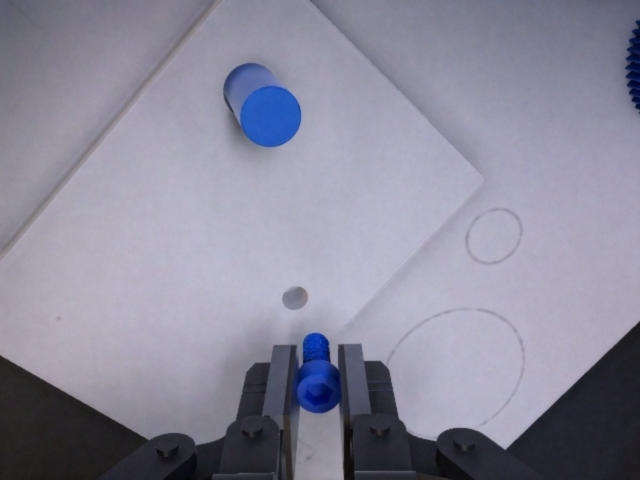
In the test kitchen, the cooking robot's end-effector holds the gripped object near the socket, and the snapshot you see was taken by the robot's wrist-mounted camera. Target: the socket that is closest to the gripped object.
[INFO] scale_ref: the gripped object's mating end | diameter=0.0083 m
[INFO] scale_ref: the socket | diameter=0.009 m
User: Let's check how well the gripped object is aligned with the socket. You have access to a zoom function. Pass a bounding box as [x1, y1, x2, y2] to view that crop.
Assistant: [240, 270, 390, 420]
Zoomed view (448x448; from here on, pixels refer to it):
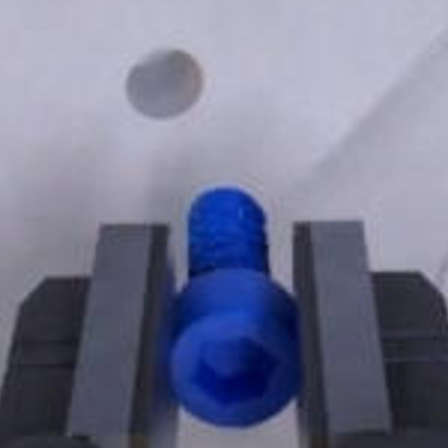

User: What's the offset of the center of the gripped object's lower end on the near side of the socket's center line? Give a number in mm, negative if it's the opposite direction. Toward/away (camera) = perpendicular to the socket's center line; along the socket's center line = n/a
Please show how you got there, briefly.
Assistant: Leading end at (226, 221), socket at (165, 84)
Gap along the axis ≈ 27.2 mm
Pushed straight in, it lands at (176, 101)
Its miss has a component of 20.2 px to the far side
Scale that way ≈ 7.46 px/mm
Offset = 20.2 / 7.46 = 2.7 mm
Answer: -2.7

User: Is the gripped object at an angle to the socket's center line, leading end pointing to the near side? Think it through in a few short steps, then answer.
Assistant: Leading end at (226, 221)
20 mm back along its center line: (233, 322)
If it were straight, that would be at (270, 326)
The difference has a component of 16.8 px to the near side
At about 8.49 px/mm, that's 16.8 / 8.49 = 2.0 mm
Its rear end leans asin(2.0 / 20) = 6° that way, so its leading end points to the far side
Answer: no

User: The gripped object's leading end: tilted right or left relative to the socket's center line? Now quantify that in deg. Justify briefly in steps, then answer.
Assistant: Leading end at (226, 221)
20 mm back along its center line: (233, 322)
If it were straight, that would be at (270, 326)
The difference has a component of 32.8 px left
At about 10.37 px/mm, that's 32.8 / 10.37 = 3.2 mm
Its rear end leans asin(3.2 / 20) = 9° that way, so its leading end points right
Answer: right, 9 degrees
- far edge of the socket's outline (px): (178, 115)
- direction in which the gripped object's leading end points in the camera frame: [-0.04, -0.35, 0.94]
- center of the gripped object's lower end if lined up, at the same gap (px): (214, 202)
